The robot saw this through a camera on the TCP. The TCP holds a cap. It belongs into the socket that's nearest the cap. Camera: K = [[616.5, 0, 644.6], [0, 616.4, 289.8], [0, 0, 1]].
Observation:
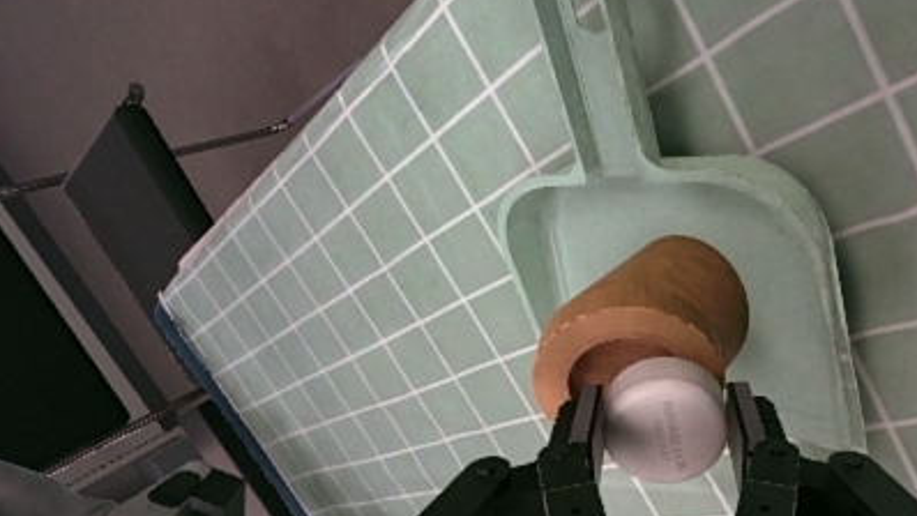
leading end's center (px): (664, 407)
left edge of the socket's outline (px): (567, 387)
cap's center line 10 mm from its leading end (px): (665, 426)
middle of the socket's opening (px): (628, 386)
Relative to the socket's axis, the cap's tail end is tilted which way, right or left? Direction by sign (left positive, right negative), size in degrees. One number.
0
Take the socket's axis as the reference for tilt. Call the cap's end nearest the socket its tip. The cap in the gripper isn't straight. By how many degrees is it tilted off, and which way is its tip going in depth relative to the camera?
8°, tip away from the camera
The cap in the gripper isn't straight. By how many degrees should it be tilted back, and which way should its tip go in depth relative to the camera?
8°, tip toward the camera
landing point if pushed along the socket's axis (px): (664, 395)
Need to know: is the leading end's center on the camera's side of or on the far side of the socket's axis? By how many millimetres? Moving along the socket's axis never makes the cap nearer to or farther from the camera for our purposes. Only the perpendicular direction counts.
4.2 mm to the far side
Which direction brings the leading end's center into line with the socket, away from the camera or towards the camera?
towards
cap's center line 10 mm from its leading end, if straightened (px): (665, 429)
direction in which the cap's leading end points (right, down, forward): [0.00, -0.42, 0.91]
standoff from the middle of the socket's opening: 6.2 mm
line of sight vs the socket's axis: 42°
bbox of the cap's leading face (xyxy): [604, 356, 724, 455]
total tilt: 8°
